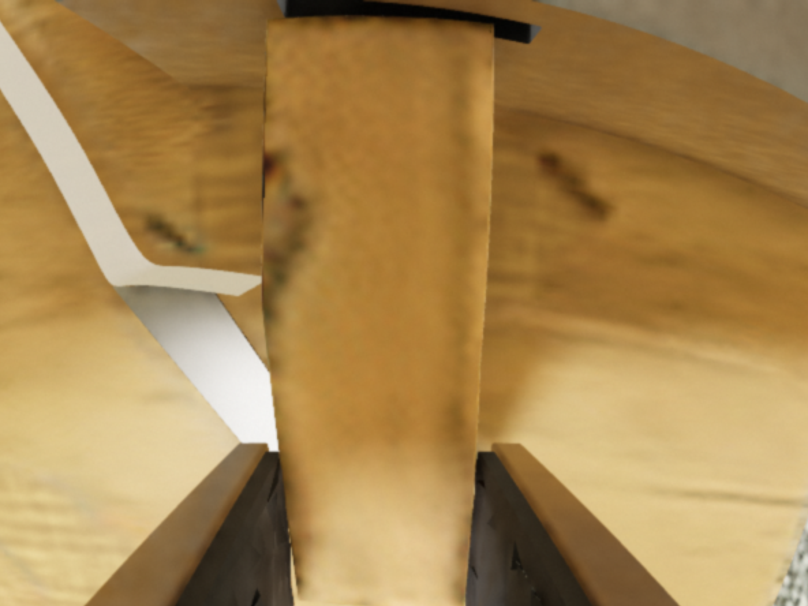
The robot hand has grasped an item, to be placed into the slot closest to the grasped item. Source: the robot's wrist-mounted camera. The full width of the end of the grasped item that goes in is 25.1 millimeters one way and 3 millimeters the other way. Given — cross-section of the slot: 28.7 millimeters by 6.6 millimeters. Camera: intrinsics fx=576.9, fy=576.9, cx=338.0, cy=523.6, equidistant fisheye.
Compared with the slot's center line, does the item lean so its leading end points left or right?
left
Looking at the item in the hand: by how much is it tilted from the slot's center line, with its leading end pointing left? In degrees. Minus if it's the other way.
+5
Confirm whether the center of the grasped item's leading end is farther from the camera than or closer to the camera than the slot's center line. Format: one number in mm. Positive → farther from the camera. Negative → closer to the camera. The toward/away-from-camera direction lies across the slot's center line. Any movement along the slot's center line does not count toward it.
-1
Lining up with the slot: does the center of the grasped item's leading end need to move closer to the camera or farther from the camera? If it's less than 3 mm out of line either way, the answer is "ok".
ok
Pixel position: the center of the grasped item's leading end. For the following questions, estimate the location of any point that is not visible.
(379,17)
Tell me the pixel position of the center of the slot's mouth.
(408,15)
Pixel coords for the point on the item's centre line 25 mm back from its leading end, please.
(381,222)
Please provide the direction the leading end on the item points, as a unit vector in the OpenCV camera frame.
[-0.01, -0.89, -0.47]
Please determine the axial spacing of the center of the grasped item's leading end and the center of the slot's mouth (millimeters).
1
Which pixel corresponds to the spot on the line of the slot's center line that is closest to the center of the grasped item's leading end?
(408,22)
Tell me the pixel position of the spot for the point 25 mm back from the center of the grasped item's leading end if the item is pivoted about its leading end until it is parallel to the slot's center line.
(360,221)
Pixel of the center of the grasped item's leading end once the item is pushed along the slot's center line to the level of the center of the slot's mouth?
(380,10)
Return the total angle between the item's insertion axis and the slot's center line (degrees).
5
